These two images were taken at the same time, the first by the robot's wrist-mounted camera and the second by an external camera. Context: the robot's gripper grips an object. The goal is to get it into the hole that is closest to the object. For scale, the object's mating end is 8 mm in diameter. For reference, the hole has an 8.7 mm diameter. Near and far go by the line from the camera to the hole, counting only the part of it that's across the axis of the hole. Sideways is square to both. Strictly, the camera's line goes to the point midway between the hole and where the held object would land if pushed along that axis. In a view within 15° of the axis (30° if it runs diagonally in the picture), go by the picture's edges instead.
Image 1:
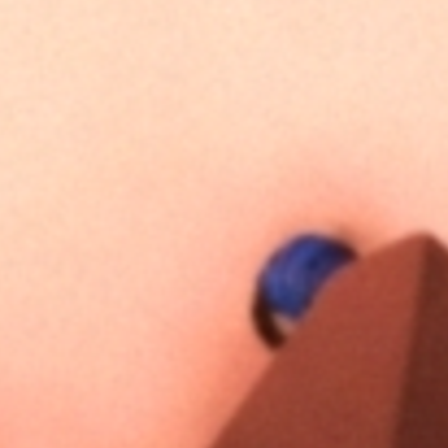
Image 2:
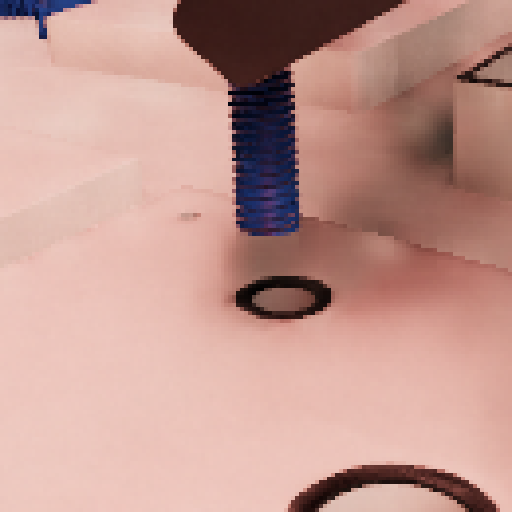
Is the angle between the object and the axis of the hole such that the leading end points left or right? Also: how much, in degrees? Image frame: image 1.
Left, 5°
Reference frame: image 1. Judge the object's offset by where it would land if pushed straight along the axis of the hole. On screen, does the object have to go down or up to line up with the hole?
Down
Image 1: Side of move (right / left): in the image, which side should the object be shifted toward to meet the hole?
Right
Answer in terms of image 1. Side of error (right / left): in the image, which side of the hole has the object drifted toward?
Left
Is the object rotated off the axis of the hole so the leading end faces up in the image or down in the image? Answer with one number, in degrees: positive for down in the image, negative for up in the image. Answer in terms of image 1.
-3
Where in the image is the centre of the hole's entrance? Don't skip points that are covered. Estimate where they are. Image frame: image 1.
(311, 299)
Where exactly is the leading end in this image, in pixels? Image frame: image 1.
(301, 273)
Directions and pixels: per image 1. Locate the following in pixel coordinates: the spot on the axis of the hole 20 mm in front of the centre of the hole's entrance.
(391, 365)
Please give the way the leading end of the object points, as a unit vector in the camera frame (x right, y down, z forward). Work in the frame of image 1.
[-0.47, -0.21, 0.86]
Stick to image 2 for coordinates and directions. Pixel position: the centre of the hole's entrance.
(284, 296)
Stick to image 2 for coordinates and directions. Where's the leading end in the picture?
(267, 227)
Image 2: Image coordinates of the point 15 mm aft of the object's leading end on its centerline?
(261, 99)
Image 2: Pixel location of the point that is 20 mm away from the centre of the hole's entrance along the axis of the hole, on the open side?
(282, 149)
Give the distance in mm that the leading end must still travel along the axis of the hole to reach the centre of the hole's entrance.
14.0 mm
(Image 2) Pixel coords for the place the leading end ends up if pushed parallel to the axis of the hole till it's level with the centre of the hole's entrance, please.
(268, 333)
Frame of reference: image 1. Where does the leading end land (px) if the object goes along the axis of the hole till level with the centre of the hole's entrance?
(251, 233)
